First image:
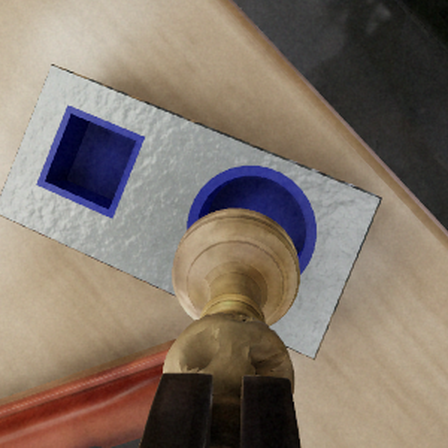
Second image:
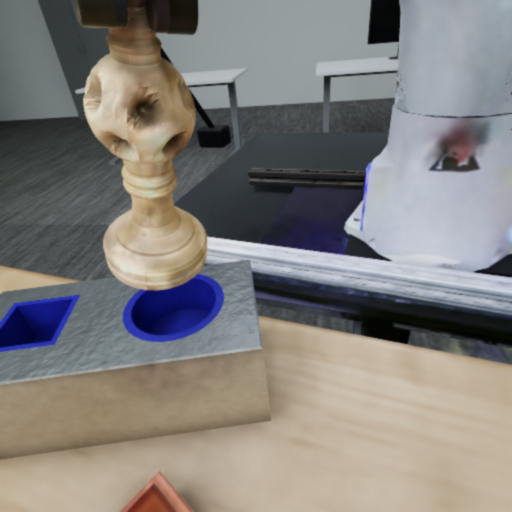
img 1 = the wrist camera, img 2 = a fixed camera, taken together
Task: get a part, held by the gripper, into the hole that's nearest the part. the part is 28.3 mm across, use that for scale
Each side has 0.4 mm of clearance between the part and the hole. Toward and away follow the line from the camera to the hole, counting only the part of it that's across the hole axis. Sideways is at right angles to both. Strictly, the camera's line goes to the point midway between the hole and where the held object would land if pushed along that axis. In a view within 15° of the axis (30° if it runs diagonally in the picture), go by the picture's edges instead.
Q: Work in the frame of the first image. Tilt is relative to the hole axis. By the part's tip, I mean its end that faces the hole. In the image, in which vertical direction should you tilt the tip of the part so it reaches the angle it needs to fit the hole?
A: Down

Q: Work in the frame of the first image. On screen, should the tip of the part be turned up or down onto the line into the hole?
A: down

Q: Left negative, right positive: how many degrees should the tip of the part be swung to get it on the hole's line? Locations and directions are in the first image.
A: 6°

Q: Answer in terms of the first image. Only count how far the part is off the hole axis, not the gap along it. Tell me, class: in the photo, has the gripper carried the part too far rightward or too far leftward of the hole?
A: It has carried it too far leftward.

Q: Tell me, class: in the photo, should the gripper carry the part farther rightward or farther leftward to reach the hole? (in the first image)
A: It should carry it farther rightward.

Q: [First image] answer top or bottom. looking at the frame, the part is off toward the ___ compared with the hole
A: bottom
